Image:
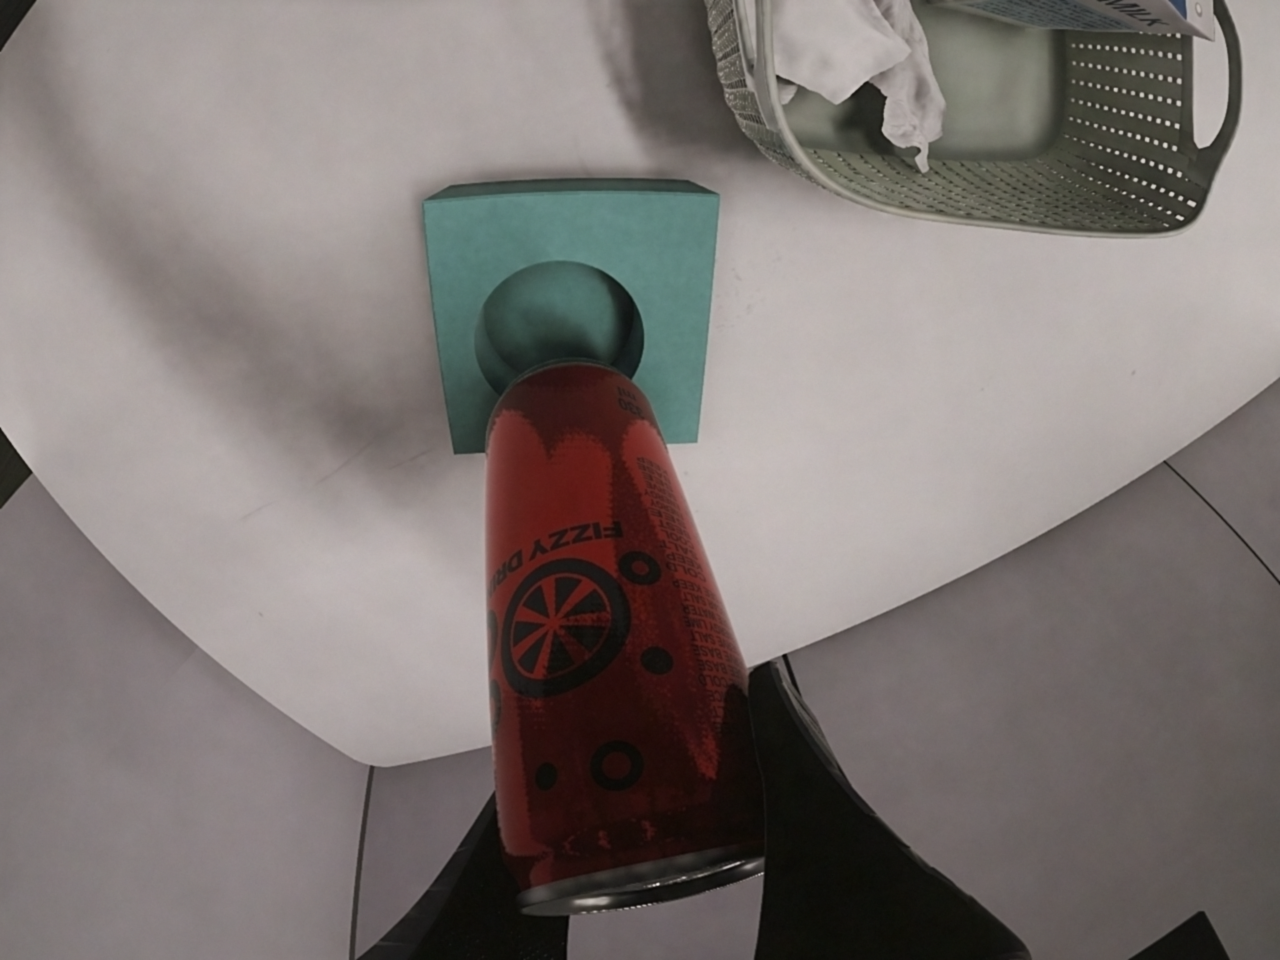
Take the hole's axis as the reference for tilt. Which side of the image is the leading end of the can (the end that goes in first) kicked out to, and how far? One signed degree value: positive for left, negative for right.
4°

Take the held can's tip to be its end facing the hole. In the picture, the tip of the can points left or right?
left

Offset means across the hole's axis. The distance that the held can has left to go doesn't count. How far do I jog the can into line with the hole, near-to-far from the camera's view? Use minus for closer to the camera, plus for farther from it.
-25.6 mm

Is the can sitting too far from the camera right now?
Yes

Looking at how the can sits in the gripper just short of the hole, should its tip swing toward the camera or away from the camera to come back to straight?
Its tip should swing 5° away from the camera.

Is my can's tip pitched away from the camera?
No.

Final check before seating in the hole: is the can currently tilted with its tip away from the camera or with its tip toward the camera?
It is tilted with its tip 5° toward the camera.

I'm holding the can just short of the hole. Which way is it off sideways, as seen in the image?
Right.
